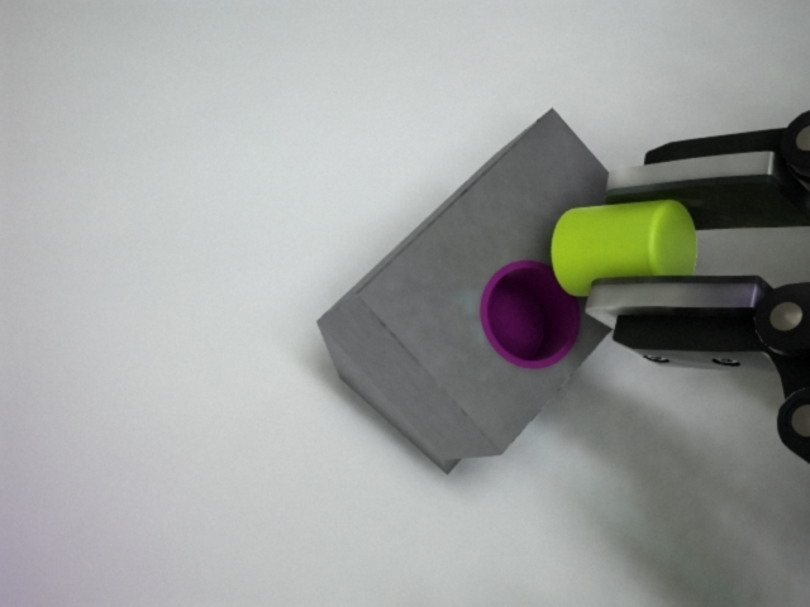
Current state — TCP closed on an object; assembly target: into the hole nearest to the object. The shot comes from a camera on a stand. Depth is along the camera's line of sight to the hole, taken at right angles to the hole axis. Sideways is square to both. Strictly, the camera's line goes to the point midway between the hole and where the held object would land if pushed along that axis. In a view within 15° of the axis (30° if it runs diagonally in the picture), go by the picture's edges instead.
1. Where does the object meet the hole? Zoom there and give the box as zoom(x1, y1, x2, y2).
zoom(410, 100, 710, 400)
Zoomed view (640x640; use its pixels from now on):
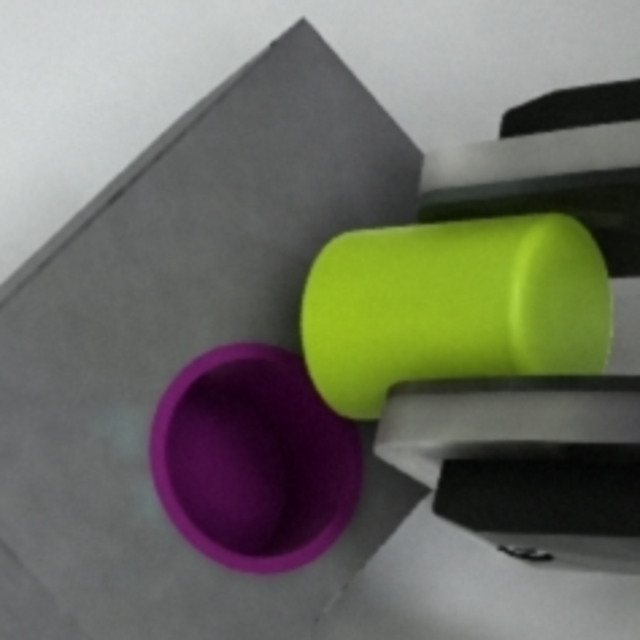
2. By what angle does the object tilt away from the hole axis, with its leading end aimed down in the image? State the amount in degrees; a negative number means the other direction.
-19
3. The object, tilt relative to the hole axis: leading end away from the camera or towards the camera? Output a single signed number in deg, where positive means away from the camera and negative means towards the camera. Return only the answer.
-22
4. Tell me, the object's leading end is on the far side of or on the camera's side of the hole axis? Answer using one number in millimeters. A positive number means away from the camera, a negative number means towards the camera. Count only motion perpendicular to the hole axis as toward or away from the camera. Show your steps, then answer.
Leading end at (354, 325), hole at (258, 457)
Gap along the axis ≈ 7.9 mm
Pushed straight in, it lands at (317, 343)
Its miss has a component of 100.5 px away from the camera
Scale that way ≈ 8.19 px/mm
Offset = 100.5 / 8.19 = 12.3 mm
Answer: 12.3
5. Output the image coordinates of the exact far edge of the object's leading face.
(402, 293)
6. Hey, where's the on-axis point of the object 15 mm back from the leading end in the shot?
(482, 321)
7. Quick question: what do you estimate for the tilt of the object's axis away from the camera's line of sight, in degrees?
56
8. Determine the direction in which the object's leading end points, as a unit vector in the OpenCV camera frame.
[-0.72, -0.01, 0.70]
